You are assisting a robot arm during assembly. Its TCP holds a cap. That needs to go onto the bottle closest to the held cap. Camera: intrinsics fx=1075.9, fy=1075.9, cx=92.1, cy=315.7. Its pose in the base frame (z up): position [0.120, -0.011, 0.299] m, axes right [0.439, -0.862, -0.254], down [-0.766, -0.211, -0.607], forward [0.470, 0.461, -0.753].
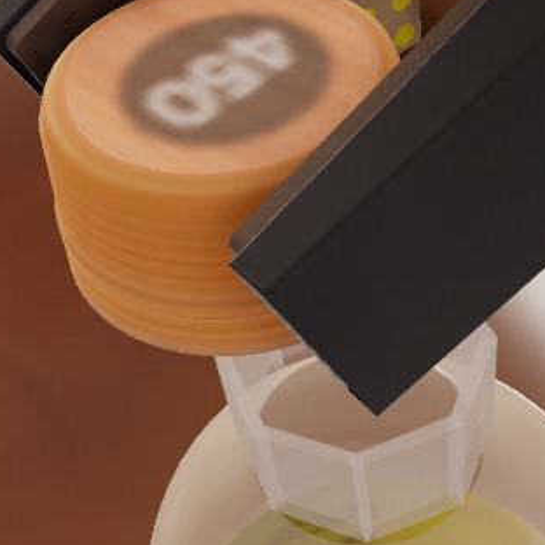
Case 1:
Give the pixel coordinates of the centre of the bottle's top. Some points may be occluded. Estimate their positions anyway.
(350, 347)

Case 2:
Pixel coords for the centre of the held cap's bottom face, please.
(231, 230)

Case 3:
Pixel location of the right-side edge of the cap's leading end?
(400, 208)

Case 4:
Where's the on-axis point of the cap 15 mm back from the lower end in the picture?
(218, 106)

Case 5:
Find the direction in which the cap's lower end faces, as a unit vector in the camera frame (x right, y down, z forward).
[0.17, 0.65, 0.74]

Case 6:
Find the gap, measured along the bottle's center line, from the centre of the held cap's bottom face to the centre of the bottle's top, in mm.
10.4 mm

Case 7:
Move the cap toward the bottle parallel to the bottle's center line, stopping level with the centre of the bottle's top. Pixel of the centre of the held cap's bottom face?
(247, 297)

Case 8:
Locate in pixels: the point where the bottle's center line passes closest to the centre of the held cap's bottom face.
(342, 279)

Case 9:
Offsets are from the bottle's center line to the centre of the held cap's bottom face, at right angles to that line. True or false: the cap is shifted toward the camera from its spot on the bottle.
False

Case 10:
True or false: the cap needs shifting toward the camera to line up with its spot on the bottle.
True

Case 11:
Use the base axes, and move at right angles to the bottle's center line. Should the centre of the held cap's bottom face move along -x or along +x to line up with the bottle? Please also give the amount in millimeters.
-x, 3.1 mm

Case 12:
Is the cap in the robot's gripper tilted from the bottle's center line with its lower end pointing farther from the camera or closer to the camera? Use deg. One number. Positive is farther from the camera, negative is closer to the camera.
-2

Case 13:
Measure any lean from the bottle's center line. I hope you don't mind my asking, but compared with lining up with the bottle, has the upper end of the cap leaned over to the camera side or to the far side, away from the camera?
Far side

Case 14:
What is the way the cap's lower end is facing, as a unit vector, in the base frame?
[-0.08, 0.06, -1.00]

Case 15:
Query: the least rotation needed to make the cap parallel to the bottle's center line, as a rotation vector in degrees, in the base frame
[-3, -4, 0]

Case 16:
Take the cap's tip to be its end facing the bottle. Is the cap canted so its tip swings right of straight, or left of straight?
Left

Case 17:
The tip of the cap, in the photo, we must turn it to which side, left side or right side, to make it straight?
right

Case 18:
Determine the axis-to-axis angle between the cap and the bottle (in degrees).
6°
